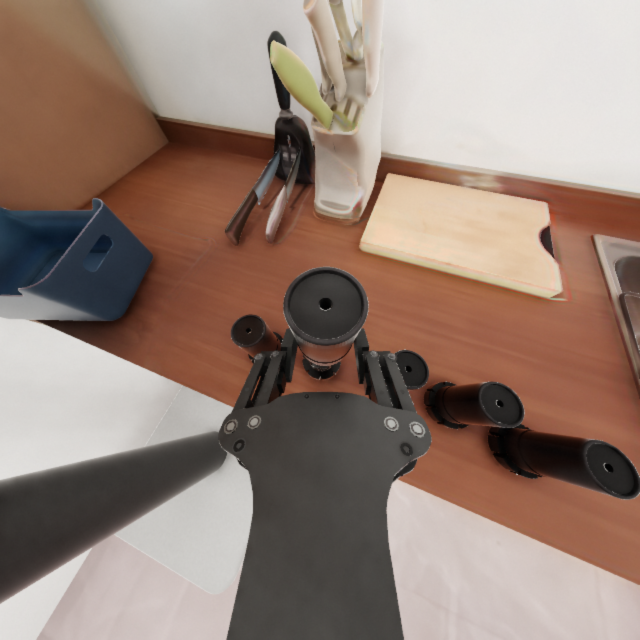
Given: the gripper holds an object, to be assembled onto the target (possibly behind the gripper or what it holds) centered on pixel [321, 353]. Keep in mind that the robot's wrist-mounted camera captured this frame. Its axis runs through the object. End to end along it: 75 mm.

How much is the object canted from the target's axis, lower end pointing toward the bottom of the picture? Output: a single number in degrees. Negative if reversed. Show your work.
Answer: Lower end at (324, 339)
50 mm back along its center line: (325, 320)
If it were straight, that would be at (325, 312)
The difference has a component of 7.1 px toward the bottom of the picture
At about 1.52 px/mm, that's 7.1 / 1.52 = 4.7 mm
Its top leans asin(4.7 / 50) = 5° that way, so its lower end points toward the top of the picture
Answer: -5
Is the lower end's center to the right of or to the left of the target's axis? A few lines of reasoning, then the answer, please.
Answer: Lower end at (324, 339), target at (321, 353)
Gap along the axis ≈ 89.6 mm
Pushed straight on, it lands at (324, 362)
Its miss has a component of 2.6 px to the right
Scale that way ≈ 0.78 px/mm
Offset = 2.6 / 0.78 = 3.3 mm
Answer: Right
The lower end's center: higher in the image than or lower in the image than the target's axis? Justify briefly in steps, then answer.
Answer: Lower end at (324, 339), target at (321, 353)
Gap along the axis ≈ 89.6 mm
Pushed straight on, it lands at (324, 362)
Its miss has a component of 8.3 px toward the bottom of the picture
Scale that way ≈ 0.77 px/mm
Offset = 8.3 / 0.77 = 10.8 mm
Answer: Lower
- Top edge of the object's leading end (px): (324, 315)
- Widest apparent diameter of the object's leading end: 51 px
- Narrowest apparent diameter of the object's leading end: 50 px
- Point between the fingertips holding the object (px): (325, 337)
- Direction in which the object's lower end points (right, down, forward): [0.02, 0.33, 0.94]
